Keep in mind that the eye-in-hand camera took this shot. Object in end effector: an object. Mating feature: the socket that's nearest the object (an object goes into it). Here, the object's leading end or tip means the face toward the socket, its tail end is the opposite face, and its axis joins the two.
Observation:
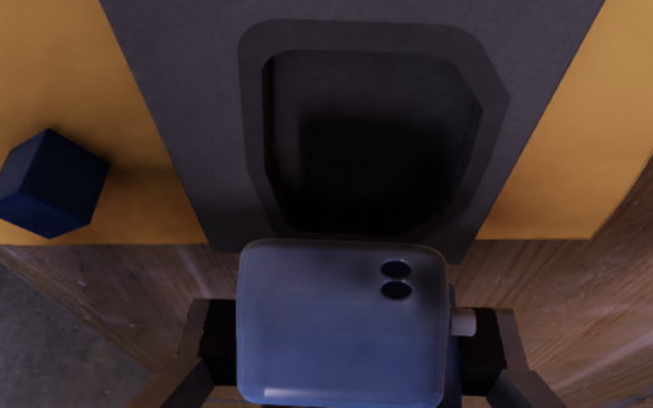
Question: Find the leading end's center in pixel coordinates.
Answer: (351, 276)

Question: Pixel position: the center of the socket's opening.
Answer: (363, 166)

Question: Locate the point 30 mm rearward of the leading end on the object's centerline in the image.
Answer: (349, 395)

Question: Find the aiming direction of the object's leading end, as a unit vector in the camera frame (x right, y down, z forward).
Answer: [0.04, -0.92, 0.40]

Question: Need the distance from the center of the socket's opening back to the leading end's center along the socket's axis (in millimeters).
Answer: 27 mm

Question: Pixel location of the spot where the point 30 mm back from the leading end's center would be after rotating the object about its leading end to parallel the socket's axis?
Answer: (347, 393)

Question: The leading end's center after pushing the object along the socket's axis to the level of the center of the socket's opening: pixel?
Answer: (353, 192)

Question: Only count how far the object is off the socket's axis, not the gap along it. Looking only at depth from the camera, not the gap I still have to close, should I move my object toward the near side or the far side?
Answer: Toward the near side.

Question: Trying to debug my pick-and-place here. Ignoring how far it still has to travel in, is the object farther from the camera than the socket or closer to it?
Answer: Farther

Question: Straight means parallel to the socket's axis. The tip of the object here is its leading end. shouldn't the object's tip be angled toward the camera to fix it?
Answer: no

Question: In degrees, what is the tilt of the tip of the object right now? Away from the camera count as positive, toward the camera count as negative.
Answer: -11°
